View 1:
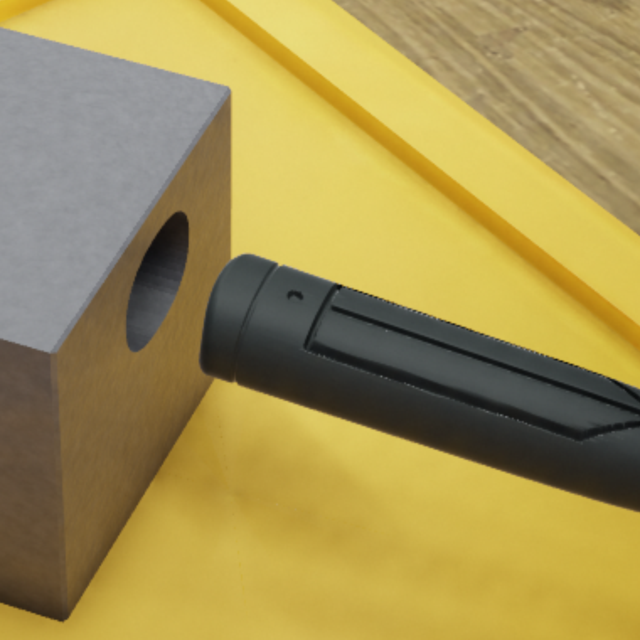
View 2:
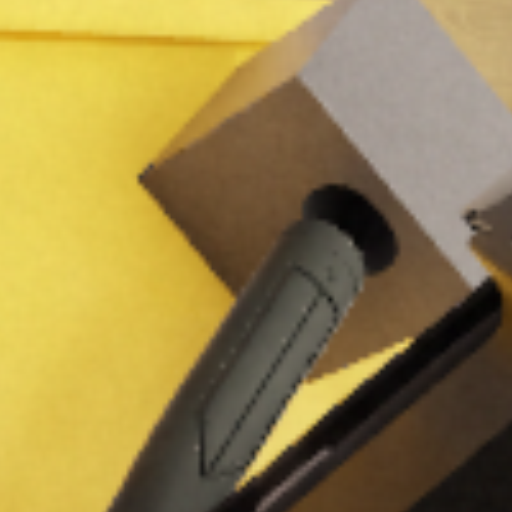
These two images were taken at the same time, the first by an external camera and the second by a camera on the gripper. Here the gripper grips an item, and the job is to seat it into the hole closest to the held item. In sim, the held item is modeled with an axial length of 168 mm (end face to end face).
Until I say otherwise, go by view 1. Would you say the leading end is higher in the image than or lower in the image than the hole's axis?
Lower
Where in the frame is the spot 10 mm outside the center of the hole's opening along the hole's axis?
(226, 300)
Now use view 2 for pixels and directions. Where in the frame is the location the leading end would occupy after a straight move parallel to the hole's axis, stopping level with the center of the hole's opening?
(342, 226)
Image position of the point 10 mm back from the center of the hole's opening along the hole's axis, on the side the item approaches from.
(332, 258)
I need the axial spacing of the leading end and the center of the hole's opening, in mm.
8.7 mm
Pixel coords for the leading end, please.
(327, 250)
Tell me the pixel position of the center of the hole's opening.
(349, 230)
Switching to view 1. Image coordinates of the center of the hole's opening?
(158, 281)
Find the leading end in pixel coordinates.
(213, 308)
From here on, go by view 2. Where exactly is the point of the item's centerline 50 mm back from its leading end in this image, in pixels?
(209, 432)
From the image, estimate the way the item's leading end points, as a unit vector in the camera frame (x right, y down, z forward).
[0.52, -0.50, 0.70]
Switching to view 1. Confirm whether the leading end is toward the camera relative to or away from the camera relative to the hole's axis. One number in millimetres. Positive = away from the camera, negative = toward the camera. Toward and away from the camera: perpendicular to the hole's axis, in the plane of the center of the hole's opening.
-0.6
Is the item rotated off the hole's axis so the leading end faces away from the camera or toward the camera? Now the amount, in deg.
Toward, 6°
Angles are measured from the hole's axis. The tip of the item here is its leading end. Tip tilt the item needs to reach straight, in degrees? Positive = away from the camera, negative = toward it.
+6°
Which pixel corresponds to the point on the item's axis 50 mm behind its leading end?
(566, 428)
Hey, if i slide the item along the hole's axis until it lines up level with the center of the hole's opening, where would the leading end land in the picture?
(153, 291)
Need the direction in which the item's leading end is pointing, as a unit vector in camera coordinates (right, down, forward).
[-0.93, -0.31, 0.21]
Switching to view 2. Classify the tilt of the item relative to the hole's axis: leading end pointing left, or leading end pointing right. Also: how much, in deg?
Right, 1°
